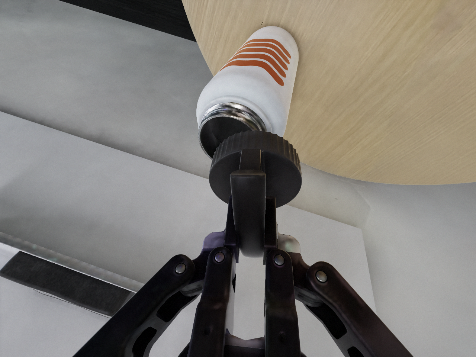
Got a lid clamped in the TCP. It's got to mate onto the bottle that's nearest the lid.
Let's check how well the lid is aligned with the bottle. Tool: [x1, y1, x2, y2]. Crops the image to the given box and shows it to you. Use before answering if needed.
[150, 120, 350, 320]
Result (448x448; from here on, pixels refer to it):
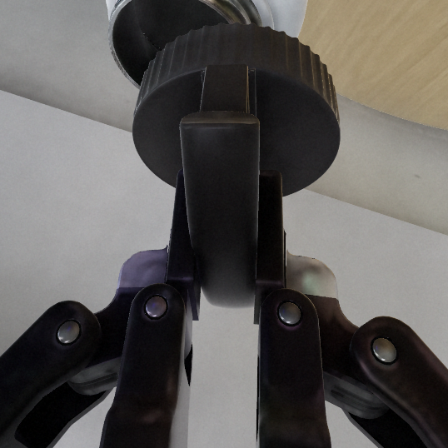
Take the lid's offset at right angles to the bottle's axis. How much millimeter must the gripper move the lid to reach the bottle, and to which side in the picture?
27 mm to the left
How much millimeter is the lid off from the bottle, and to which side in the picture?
27 mm to the right
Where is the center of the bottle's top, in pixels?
(176, 56)
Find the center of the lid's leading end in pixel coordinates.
(235, 103)
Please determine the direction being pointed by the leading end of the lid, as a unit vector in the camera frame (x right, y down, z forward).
[0.09, -0.74, 0.67]
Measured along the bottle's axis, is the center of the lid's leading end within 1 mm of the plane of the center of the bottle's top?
no
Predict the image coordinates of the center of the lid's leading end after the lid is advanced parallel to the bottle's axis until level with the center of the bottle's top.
(244, 74)
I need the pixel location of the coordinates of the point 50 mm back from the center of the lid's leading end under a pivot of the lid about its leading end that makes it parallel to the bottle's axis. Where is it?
(200, 220)
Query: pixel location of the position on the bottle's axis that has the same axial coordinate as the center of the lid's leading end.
(163, 83)
